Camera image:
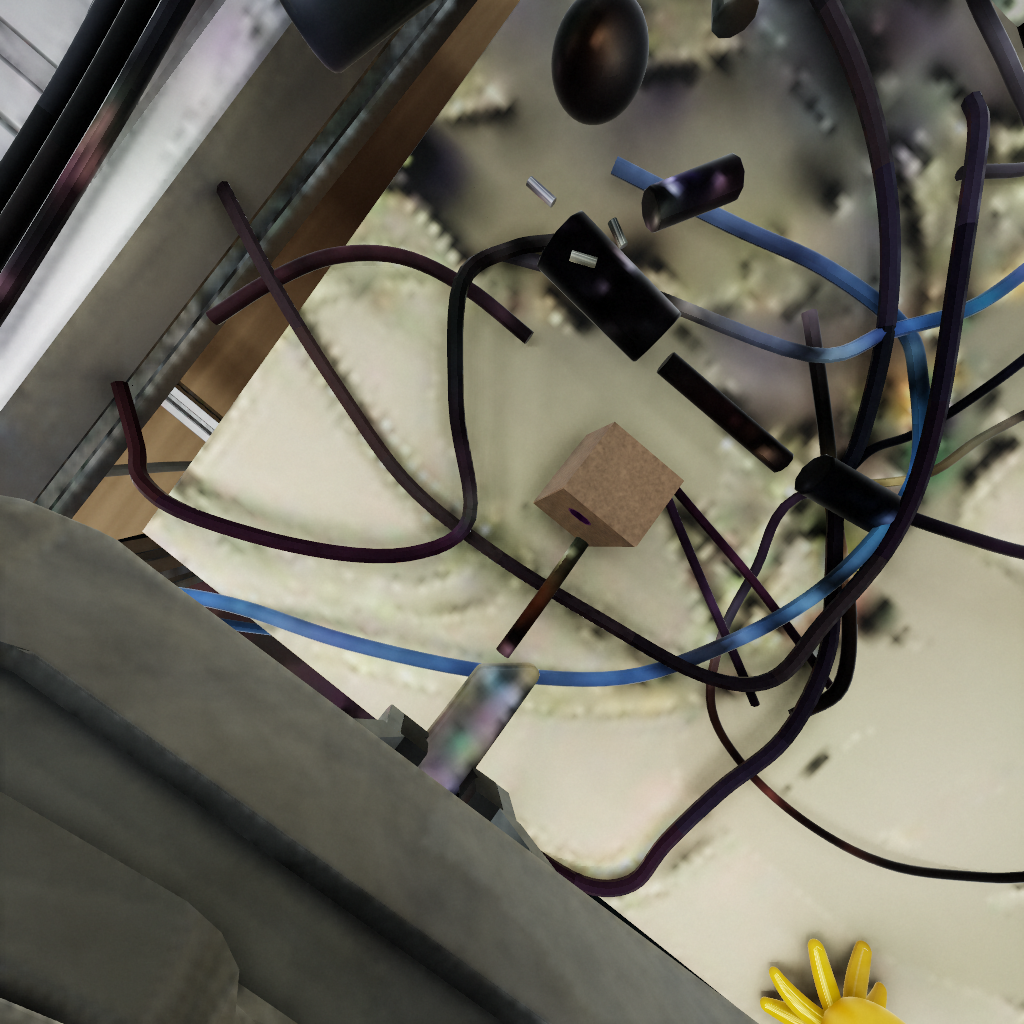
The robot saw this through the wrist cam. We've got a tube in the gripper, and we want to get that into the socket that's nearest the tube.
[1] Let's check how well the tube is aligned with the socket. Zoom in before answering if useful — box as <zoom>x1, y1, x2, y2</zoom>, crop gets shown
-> <zoom>520, 510, 640, 630</zoom>
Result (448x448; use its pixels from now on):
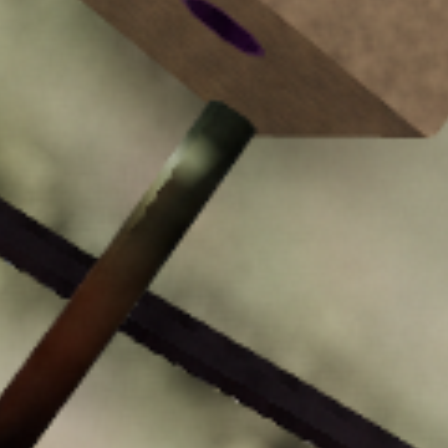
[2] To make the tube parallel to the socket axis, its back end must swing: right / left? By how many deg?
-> 0°
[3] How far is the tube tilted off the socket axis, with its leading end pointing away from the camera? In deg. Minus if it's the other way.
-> 0
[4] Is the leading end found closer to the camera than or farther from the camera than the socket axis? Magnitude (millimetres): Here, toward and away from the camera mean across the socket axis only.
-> farther, 3 mm
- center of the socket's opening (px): (222, 25)
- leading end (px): (234, 115)
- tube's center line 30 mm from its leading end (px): (33, 381)
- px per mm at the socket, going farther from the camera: 2.7
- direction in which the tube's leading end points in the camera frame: [0.62, -0.77, 0.16]
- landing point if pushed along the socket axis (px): (269, 69)
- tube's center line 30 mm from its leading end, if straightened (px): (34, 382)
